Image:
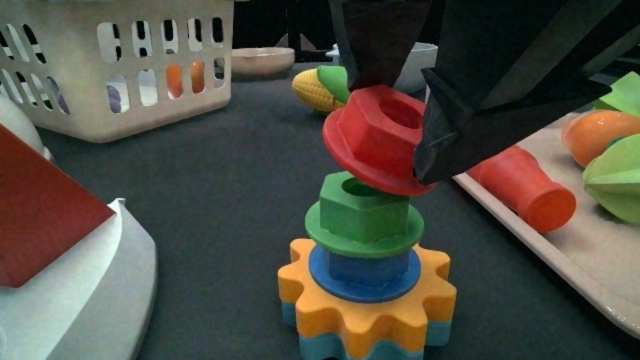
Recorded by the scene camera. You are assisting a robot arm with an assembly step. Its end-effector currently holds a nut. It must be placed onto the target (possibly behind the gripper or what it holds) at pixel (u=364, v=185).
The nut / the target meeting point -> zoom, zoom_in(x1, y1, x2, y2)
zoom_in(250, 20, 480, 250)
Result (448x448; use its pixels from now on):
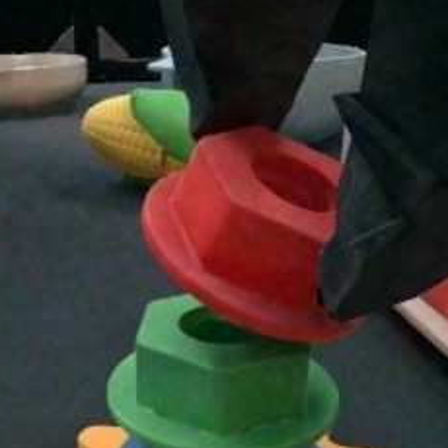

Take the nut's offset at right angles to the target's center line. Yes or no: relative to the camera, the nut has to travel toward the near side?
Yes
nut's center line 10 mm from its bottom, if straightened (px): (258, 184)
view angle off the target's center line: 64°
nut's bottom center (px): (254, 253)
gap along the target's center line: 9.7 mm
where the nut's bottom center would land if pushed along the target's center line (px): (251, 315)
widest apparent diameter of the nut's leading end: 247 px
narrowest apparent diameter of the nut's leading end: 128 px
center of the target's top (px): (223, 322)

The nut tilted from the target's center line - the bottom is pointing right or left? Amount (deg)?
left, 23°

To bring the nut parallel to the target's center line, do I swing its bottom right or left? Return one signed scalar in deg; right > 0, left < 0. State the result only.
+23
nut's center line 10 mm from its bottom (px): (287, 197)

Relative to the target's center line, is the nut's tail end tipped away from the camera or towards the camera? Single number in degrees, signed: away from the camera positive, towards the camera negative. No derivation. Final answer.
-14

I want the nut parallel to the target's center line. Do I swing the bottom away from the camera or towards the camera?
towards
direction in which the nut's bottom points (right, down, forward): [-0.33, 0.70, 0.63]

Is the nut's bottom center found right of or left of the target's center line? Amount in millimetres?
right, 4.0 mm

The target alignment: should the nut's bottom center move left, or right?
left
